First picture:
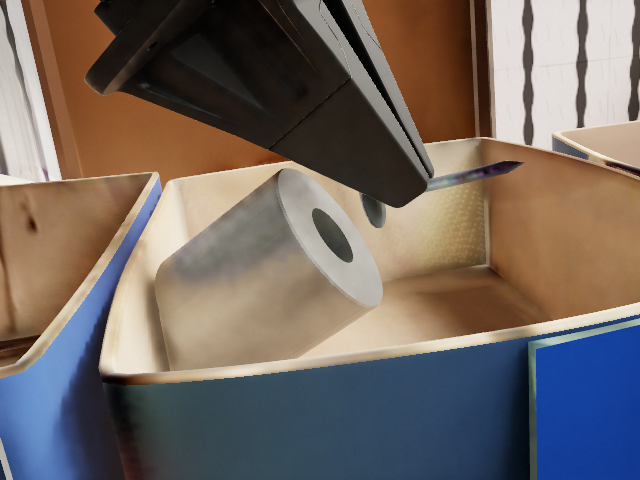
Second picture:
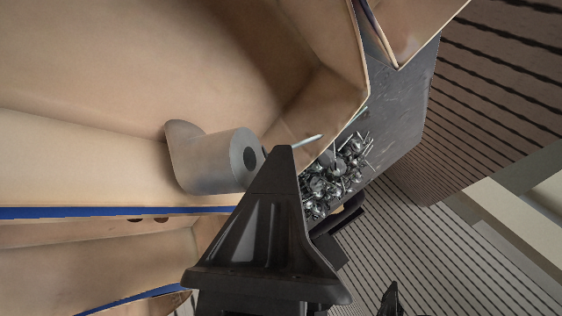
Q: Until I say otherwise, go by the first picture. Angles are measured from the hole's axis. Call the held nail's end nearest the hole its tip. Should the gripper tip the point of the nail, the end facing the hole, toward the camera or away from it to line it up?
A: Toward the camera
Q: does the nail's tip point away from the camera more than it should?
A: yes
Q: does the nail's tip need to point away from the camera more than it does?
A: no
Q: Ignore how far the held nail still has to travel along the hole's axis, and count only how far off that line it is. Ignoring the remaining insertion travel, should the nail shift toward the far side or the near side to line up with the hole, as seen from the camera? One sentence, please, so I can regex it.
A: It should shift toward the near side.
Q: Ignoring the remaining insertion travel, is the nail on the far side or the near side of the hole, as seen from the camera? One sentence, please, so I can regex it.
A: It is on the far side.
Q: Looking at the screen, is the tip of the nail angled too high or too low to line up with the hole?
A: Too high
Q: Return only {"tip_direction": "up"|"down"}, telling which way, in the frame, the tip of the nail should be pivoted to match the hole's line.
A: {"tip_direction": "down"}
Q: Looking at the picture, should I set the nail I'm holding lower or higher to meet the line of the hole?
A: lower
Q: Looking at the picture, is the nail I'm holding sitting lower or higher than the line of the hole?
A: higher
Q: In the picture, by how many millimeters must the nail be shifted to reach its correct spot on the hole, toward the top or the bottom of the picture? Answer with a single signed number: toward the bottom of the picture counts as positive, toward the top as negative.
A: +2.3 mm
